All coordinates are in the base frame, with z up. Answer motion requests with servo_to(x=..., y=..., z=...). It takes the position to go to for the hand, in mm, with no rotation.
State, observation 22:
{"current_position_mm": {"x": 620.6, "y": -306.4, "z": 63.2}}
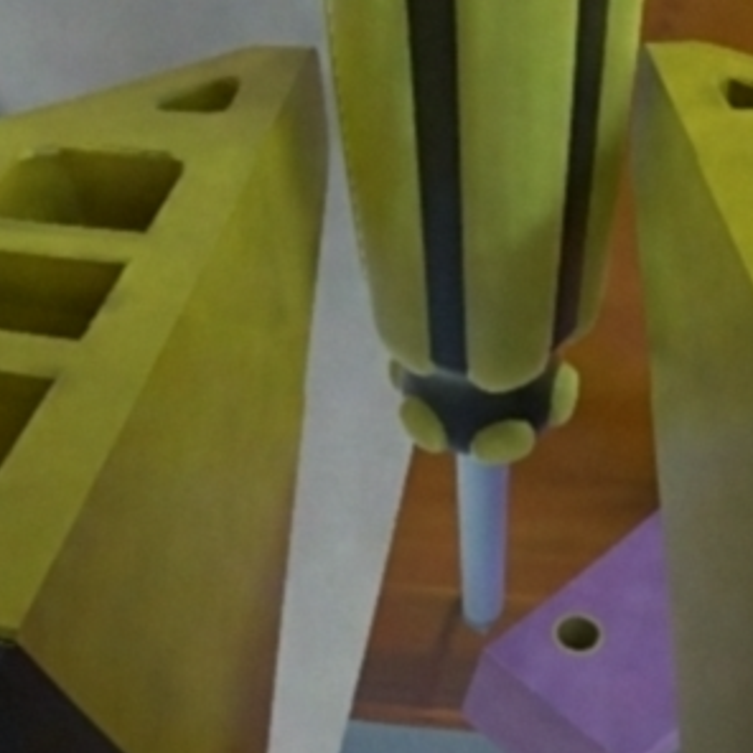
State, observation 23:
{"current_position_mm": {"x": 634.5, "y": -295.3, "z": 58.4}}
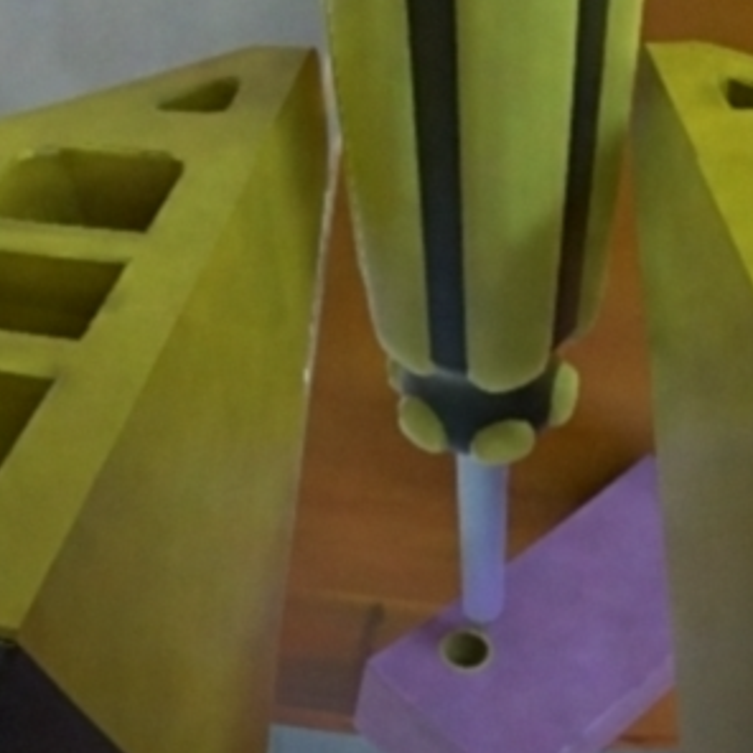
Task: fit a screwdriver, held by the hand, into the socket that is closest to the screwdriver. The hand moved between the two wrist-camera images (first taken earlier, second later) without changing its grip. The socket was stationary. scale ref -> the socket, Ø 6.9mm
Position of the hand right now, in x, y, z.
{"x": 634.5, "y": -295.3, "z": 58.4}
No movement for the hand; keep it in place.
servo_to(x=634.5, y=-295.3, z=58.4)
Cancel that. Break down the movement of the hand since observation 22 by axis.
{"x": 13.9, "y": 11.1, "z": -4.8}
